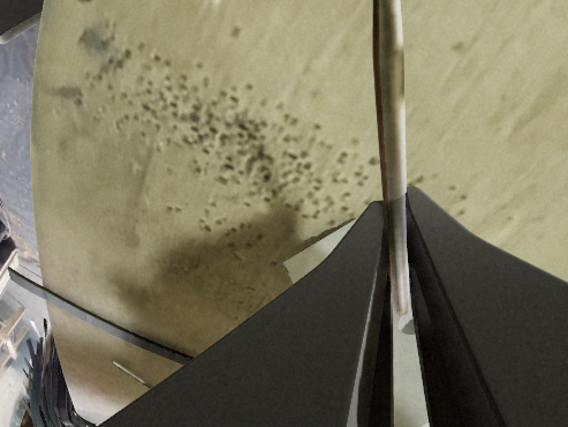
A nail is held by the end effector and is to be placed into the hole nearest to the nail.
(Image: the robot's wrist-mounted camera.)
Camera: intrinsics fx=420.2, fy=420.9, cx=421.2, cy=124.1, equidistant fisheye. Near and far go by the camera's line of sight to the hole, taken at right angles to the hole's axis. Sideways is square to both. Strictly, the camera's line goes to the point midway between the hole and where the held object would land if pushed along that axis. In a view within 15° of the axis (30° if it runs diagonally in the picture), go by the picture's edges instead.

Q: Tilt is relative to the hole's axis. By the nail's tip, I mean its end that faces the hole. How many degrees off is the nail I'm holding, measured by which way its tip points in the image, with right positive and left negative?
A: -10°
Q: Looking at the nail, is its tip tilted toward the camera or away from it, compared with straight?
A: away
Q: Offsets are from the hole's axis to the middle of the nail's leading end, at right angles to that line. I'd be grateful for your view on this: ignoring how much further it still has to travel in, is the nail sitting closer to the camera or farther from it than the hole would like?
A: closer
